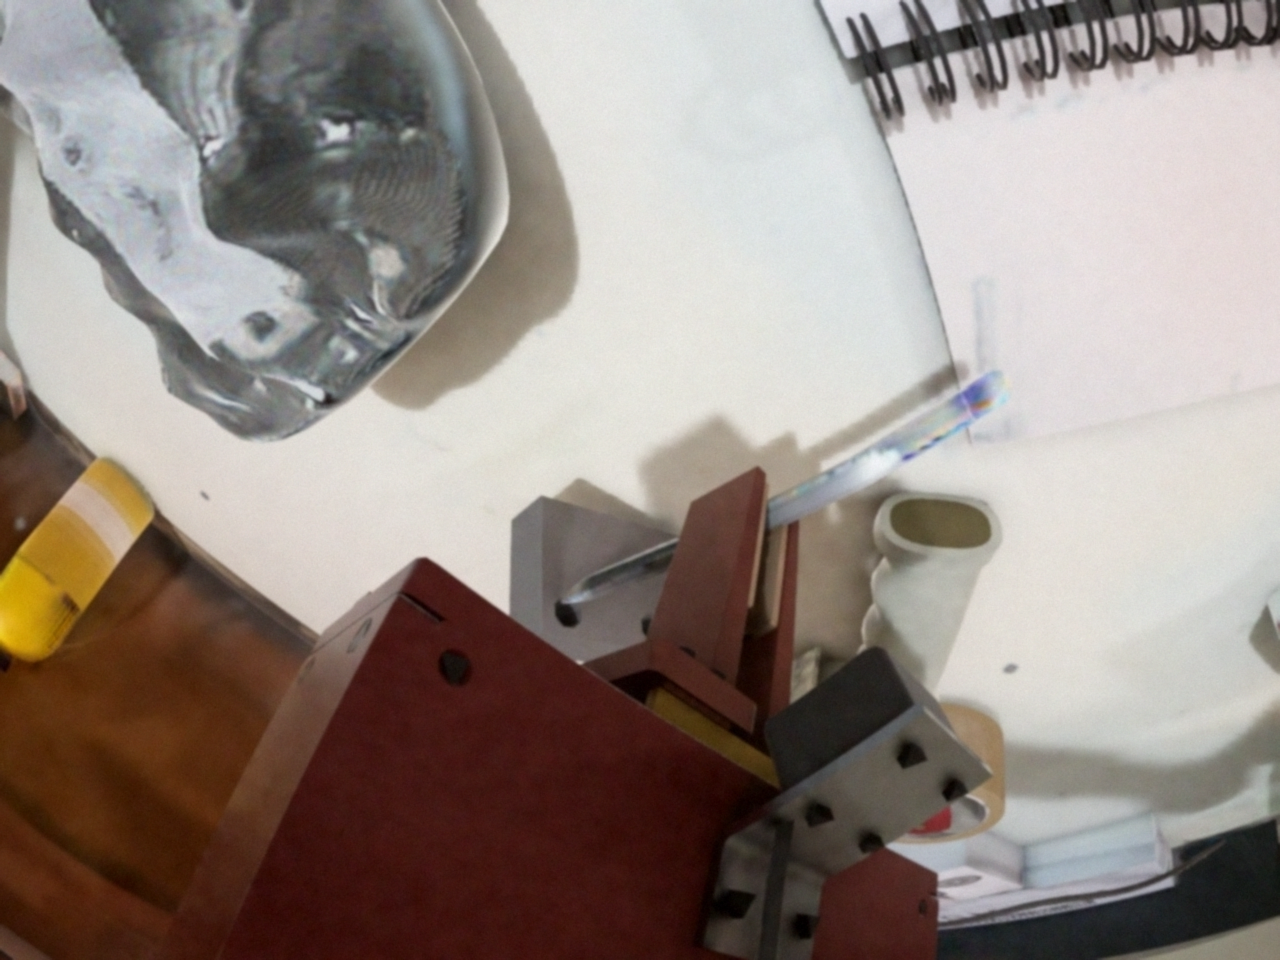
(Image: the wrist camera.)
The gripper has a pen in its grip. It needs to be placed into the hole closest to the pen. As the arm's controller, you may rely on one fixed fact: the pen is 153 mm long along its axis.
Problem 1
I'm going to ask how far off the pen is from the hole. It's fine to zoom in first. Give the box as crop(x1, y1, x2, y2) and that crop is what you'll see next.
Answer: crop(510, 550, 630, 670)
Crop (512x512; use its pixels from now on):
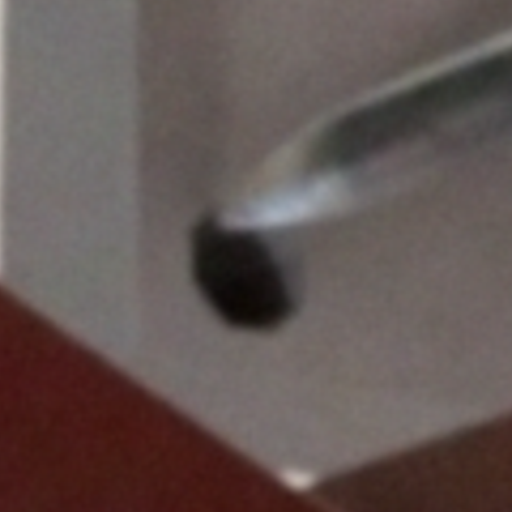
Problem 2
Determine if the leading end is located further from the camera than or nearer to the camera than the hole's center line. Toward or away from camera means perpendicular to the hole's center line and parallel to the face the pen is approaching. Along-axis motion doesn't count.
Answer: Nearer
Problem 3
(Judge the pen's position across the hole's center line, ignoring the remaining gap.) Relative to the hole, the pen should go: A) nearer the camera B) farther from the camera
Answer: B
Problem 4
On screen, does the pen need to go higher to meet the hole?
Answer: No
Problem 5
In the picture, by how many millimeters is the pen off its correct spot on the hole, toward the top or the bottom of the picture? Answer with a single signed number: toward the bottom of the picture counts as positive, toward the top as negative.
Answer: -4 mm
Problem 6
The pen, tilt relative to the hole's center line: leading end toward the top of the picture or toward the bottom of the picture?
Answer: Up
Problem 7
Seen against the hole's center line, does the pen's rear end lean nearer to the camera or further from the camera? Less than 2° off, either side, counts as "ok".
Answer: Further
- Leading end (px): (220, 218)
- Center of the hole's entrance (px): (248, 265)
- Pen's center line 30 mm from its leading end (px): (472, 102)
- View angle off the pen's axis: 41°
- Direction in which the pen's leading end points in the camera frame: [-0.68, 0.40, 0.61]
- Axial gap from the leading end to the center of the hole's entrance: 4 mm
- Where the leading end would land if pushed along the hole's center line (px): (197, 232)
